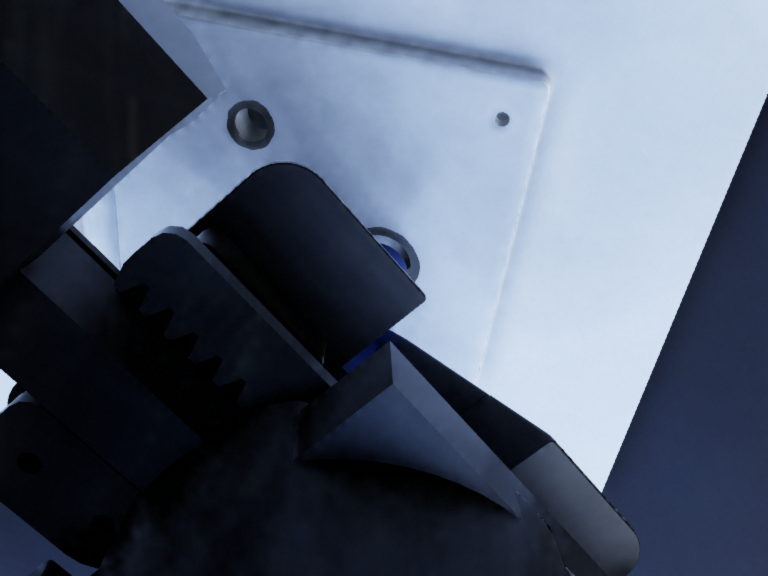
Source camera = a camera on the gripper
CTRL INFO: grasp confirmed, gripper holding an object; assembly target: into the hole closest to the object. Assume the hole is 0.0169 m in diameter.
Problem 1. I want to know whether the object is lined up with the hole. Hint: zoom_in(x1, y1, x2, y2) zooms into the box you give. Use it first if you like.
zoom_in(300, 190, 430, 320)
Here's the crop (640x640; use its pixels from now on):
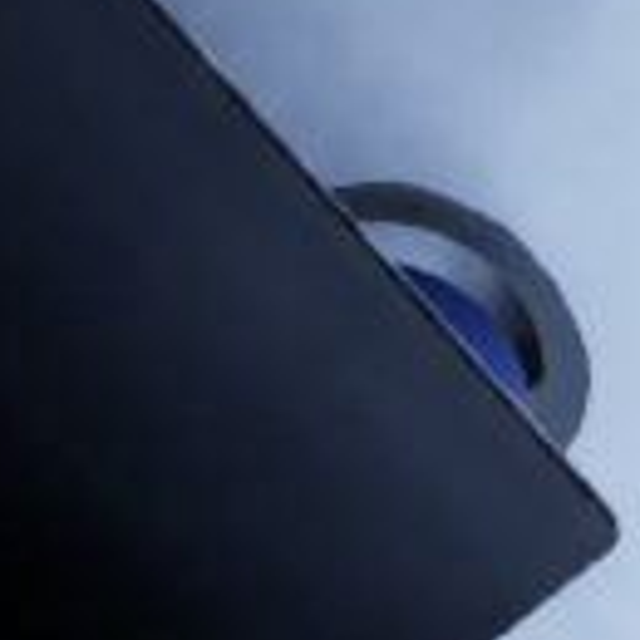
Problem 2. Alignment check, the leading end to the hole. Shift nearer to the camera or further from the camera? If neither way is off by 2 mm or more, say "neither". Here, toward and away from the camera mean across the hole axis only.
neither
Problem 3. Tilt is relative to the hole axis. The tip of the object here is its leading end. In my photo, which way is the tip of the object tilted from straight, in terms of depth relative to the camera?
Toward the camera
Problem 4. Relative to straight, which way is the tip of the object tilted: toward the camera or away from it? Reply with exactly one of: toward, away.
toward
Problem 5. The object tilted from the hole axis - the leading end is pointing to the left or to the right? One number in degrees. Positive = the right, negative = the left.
+2.5
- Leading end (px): (386, 384)
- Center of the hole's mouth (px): (390, 361)
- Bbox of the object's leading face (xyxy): [245, 254, 530, 508]
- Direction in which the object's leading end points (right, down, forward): [0.25, -0.53, 0.81]
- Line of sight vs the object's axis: 35.0°
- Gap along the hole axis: 3.2 mm
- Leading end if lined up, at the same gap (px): (378, 390)
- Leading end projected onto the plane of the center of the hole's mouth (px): (398, 355)
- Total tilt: 3.8°
